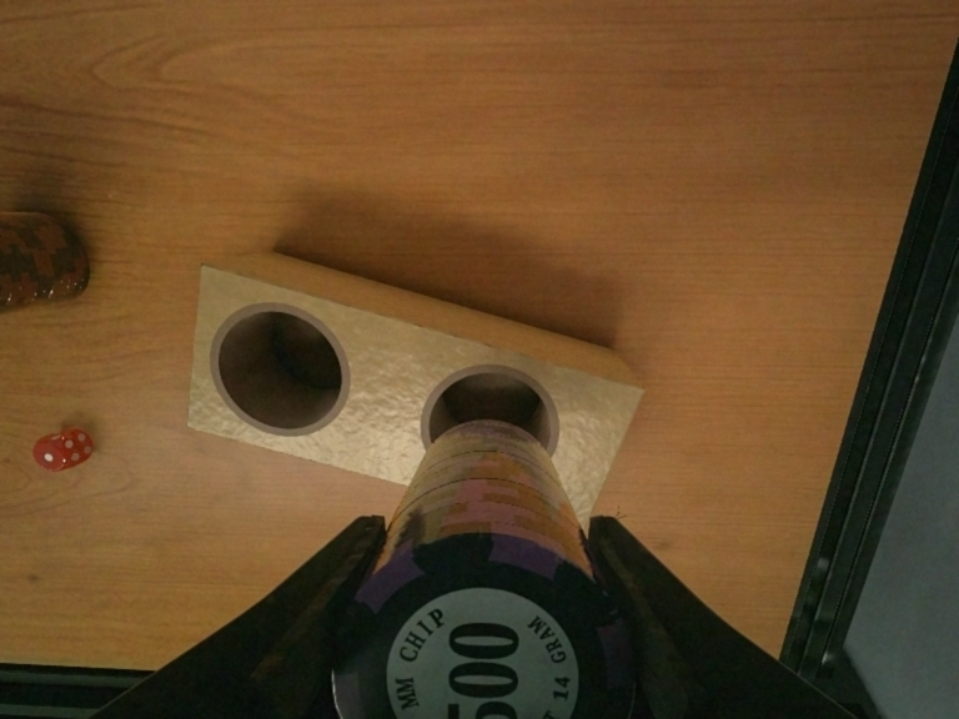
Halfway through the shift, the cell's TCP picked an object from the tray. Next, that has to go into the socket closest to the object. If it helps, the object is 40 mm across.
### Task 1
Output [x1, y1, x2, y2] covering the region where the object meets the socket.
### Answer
[190, 149, 760, 719]
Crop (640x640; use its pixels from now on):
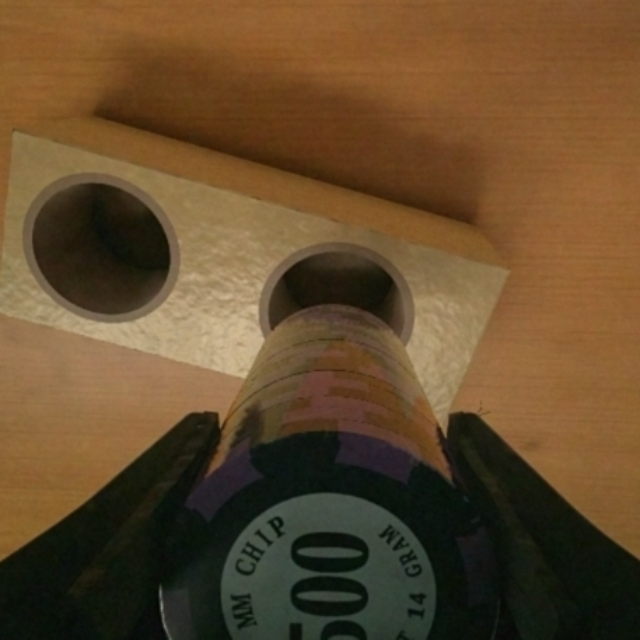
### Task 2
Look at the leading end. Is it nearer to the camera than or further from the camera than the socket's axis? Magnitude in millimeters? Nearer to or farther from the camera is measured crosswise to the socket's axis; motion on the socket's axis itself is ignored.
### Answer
nearer, 0.6 mm
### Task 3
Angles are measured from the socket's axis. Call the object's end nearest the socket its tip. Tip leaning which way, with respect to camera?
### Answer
Away from the camera.
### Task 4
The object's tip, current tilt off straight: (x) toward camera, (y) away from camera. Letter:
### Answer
y
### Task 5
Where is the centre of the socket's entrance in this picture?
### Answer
(336, 316)
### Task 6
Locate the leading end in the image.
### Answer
(332, 382)
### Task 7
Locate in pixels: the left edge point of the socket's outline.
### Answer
(268, 312)
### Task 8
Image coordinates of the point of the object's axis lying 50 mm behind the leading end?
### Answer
(330, 501)
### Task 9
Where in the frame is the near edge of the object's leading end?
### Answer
(336, 304)
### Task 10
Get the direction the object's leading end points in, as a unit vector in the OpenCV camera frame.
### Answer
[0.02, -0.08, 1.00]
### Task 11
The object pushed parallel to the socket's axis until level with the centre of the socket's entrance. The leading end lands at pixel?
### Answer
(336, 314)
